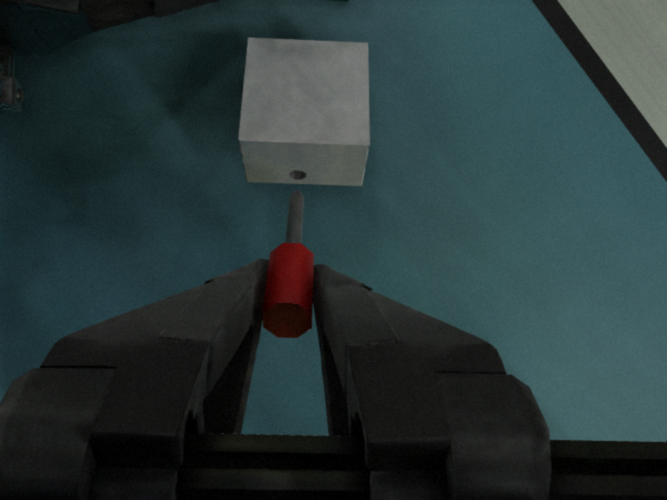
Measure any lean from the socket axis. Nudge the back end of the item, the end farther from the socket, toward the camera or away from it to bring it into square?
Away from it

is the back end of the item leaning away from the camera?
no

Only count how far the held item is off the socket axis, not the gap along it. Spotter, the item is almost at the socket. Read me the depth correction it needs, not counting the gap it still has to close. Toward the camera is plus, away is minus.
-6.9 mm

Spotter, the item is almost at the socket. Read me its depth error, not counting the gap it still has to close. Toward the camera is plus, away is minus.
+6.9 mm

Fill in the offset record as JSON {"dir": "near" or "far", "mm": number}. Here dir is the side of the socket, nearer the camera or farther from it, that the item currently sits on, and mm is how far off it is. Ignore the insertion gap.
{"dir": "near", "mm": 6.9}
